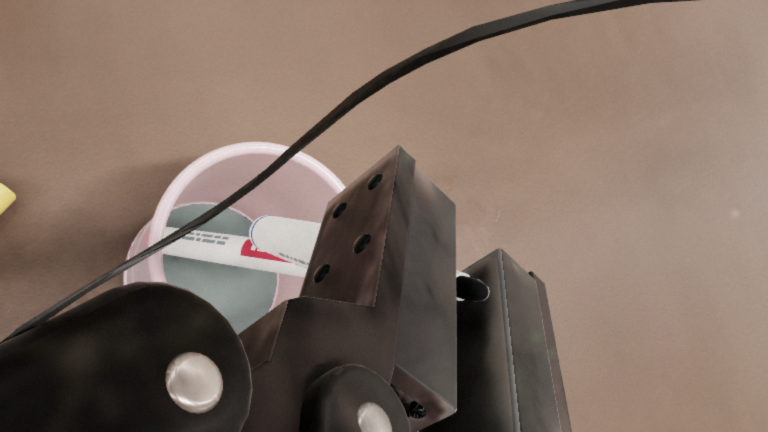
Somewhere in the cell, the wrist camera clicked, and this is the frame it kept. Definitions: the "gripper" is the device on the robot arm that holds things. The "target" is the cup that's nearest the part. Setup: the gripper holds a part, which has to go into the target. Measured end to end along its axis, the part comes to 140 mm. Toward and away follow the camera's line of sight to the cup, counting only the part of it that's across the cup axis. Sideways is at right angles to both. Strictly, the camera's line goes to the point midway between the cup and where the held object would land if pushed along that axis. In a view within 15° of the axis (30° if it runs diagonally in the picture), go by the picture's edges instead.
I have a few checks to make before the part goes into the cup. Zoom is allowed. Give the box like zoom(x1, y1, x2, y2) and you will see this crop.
zoom(20, 42, 410, 432)
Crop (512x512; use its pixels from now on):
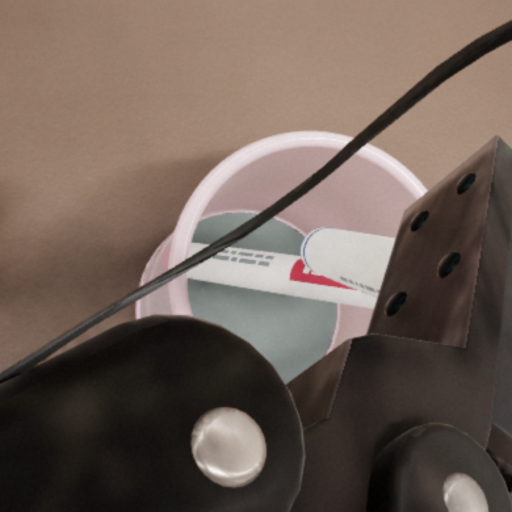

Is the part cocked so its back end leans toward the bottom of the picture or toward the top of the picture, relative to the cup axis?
Down

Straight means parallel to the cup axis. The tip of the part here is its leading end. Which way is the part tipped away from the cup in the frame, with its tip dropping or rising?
rising

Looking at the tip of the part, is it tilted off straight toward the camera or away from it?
Away

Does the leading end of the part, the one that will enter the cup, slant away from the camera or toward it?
away

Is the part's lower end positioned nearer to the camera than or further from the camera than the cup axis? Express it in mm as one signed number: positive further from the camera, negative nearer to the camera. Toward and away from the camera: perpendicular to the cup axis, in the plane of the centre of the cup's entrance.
-1
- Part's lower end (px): (319, 249)
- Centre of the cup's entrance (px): (330, 275)
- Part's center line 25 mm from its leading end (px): (344, 256)
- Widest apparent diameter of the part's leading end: 39 px
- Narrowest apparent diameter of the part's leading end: 38 px
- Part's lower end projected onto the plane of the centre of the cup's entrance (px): (317, 250)
